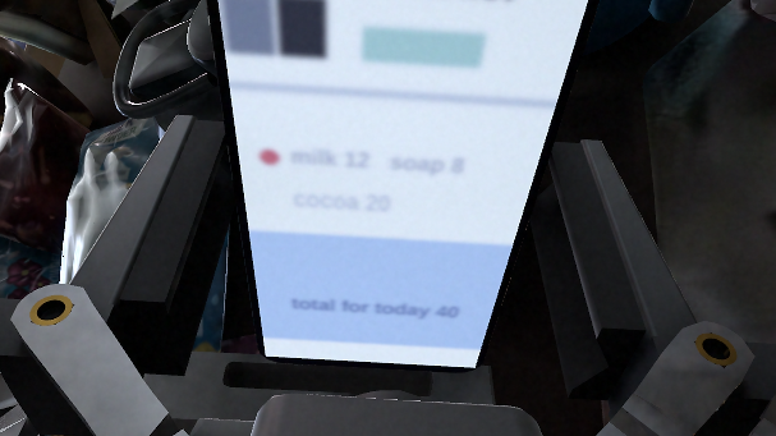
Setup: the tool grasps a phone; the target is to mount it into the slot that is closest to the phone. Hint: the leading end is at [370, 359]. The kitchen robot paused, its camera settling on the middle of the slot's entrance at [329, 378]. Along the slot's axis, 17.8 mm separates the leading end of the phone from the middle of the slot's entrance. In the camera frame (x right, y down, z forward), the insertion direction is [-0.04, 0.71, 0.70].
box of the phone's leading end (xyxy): [269, 344, 469, 376]

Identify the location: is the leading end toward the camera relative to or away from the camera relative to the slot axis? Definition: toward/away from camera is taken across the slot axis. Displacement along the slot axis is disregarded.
toward

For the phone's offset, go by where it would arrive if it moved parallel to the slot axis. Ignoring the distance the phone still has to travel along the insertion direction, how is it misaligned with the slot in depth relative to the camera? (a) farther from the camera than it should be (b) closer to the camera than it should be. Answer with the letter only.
b
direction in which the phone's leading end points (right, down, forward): [-0.05, 0.69, 0.72]

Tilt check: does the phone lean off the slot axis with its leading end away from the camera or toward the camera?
away

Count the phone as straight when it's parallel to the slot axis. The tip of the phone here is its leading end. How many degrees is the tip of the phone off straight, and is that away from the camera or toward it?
2°, away from the camera
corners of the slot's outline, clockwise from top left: [226, 361], [433, 371], [435, 397], [221, 386]
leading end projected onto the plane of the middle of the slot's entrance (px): [368, 388]
